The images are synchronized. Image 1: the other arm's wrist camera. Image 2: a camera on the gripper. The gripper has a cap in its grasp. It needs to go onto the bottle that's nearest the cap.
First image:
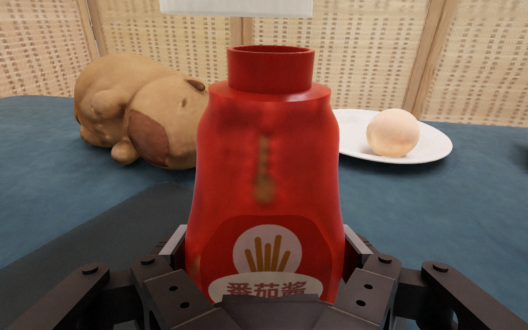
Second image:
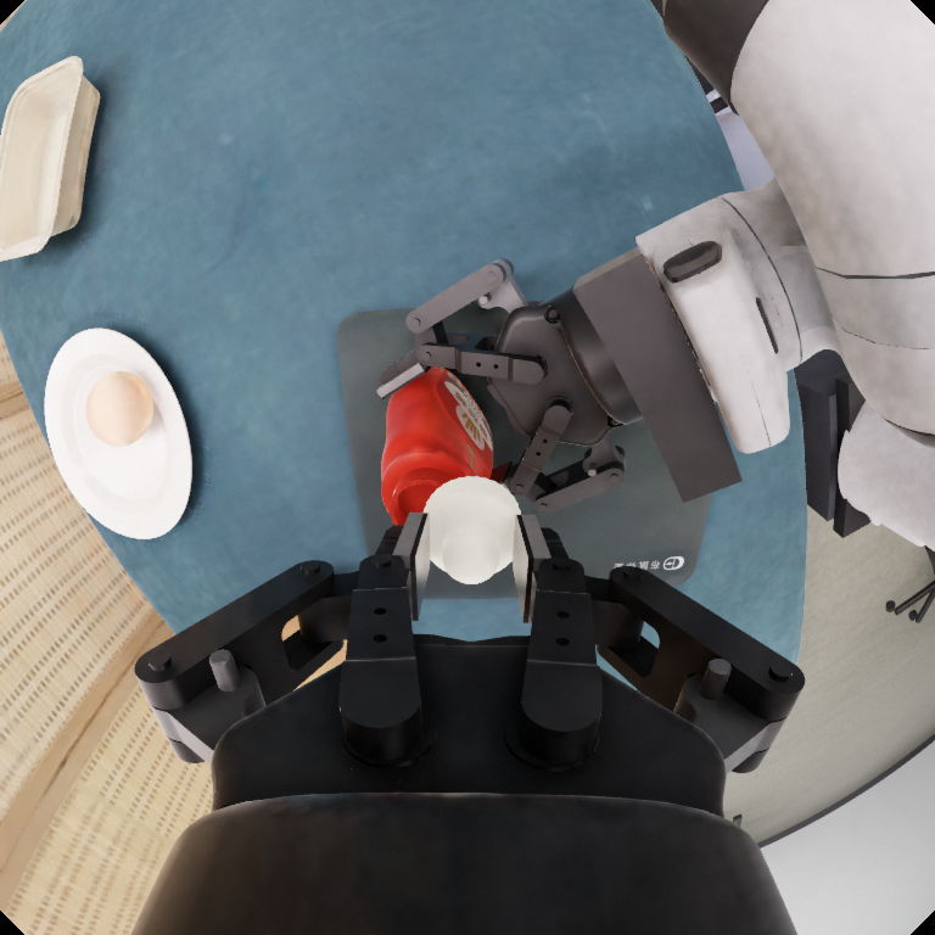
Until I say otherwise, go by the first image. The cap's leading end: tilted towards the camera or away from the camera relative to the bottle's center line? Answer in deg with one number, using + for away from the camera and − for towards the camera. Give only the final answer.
0
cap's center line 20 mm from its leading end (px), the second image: (471, 548)
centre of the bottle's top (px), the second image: (425, 512)
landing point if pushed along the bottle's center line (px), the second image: (472, 509)
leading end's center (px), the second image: (472, 520)
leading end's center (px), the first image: (238, 15)
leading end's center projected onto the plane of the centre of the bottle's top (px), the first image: (239, 53)
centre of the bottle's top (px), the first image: (270, 48)
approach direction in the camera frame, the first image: [-0.02, 0.88, 0.48]
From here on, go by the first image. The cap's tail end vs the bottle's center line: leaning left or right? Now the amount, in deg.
0°
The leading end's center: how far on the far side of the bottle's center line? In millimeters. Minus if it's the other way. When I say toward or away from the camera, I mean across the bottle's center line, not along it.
-16.9
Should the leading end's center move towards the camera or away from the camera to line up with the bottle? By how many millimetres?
16.9 mm away
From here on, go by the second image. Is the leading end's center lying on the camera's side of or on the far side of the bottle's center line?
camera's side
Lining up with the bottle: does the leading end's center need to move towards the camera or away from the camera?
away
